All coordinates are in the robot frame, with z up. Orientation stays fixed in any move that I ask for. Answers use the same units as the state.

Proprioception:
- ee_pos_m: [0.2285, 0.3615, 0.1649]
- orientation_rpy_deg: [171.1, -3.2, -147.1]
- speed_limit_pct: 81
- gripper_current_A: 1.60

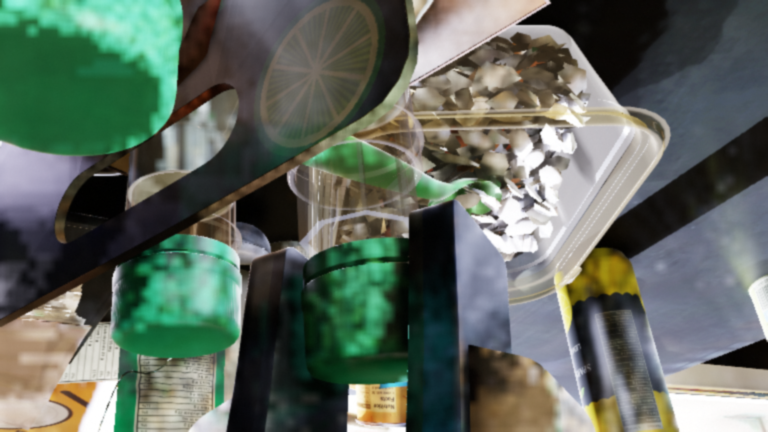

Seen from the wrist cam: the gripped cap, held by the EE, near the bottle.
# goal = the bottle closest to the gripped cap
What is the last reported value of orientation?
[171.1, -3.2, -147.1]
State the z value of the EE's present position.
0.1649 m
